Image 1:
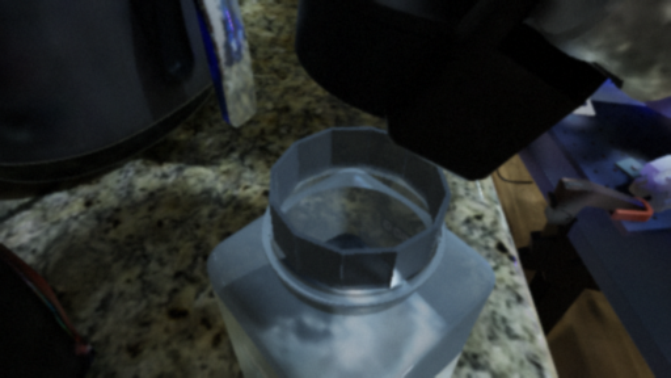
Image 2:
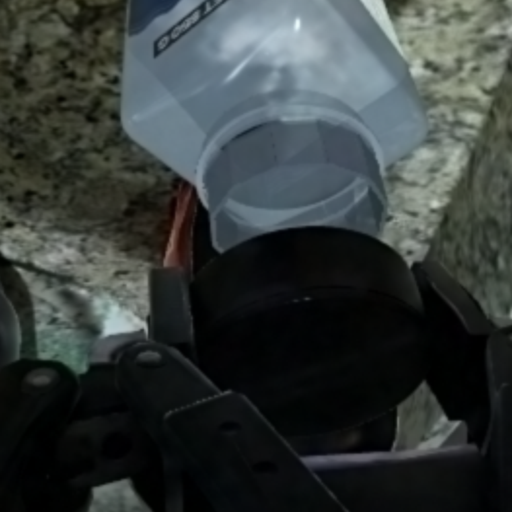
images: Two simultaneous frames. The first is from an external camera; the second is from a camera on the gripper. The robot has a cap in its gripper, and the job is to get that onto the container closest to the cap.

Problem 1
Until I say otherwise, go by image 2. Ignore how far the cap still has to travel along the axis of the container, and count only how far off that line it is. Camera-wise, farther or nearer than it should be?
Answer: Nearer
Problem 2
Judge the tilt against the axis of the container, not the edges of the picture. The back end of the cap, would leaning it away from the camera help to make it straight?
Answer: Yes
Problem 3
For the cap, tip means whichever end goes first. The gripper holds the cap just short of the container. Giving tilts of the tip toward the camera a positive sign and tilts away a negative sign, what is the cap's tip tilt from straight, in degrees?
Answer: -6°
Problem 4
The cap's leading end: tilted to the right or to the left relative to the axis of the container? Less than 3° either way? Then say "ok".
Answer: ok
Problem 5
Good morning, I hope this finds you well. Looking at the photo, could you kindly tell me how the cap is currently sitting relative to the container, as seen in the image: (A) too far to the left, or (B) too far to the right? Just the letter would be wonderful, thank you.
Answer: A
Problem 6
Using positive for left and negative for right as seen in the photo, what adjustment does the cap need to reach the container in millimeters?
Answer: -3.0 mm
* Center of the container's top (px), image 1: (358, 181)
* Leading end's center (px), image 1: (418, 56)
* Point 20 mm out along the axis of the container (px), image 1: (362, 121)
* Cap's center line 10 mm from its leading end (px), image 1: (430, 12)
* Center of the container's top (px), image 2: (299, 225)
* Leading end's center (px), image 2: (300, 309)
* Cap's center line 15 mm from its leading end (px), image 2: (309, 363)
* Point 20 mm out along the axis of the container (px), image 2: (309, 286)
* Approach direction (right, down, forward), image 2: [-0.04, -0.84, 0.54]
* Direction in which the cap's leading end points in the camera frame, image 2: [-0.04, -0.78, 0.62]
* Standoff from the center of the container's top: 34.1 mm
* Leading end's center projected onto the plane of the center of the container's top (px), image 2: (283, 197)
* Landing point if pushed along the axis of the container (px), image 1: (400, 168)
